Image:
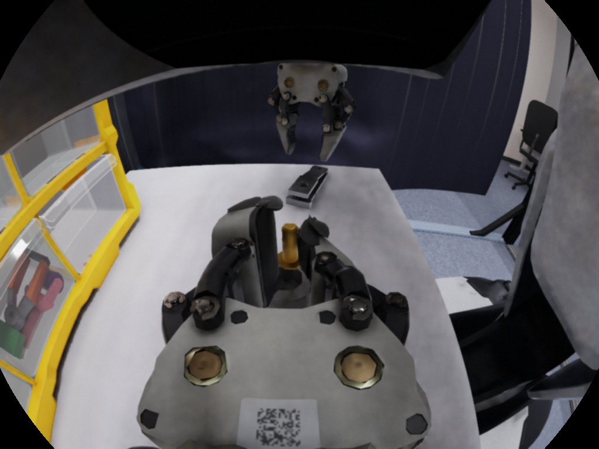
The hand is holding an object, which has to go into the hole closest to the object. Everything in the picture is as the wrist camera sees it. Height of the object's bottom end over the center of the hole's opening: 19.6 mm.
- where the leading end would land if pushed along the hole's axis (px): [290, 277]
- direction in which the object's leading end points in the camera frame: [-0.01, 0.79, 0.61]
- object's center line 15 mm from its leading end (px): [290, 243]

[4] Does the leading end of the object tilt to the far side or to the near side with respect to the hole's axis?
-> near side

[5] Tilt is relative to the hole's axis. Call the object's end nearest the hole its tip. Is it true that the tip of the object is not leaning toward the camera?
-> No
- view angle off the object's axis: 43.6 degrees
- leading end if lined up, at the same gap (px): [286, 260]
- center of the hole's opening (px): [286, 277]
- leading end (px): [290, 260]
